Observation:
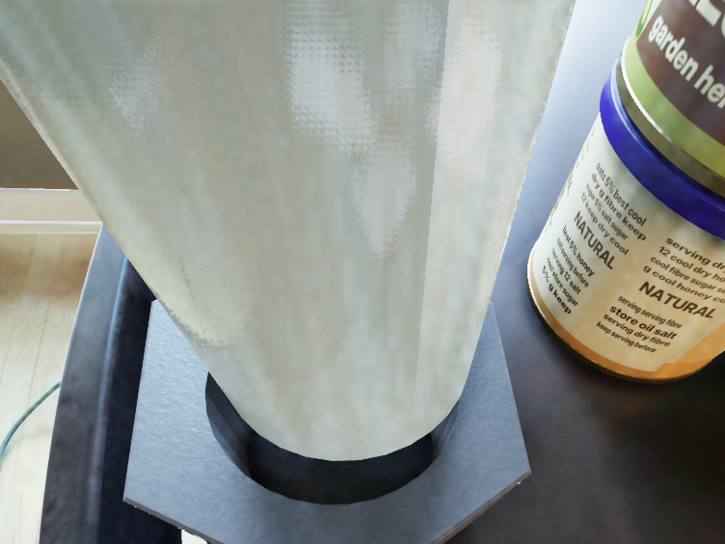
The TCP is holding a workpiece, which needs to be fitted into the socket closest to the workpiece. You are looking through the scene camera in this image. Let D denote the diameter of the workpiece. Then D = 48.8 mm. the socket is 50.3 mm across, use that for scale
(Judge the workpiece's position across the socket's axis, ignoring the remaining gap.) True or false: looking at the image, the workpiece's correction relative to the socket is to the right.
False
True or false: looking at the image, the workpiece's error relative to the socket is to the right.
True
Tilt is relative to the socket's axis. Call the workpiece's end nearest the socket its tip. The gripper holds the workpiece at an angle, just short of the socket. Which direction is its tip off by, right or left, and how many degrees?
Right, 5 degrees
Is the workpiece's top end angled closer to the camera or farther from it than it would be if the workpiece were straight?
It's angled farther from the camera.
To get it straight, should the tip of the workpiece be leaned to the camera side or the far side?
Lean it 2° to the far side.
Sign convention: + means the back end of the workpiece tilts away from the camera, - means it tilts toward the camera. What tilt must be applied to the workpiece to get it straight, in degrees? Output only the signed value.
-2
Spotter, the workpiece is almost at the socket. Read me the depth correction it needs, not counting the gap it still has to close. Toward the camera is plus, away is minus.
+5.7 mm
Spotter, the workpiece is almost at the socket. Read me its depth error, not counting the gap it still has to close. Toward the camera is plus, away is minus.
-5.7 mm
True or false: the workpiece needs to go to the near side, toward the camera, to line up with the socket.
True
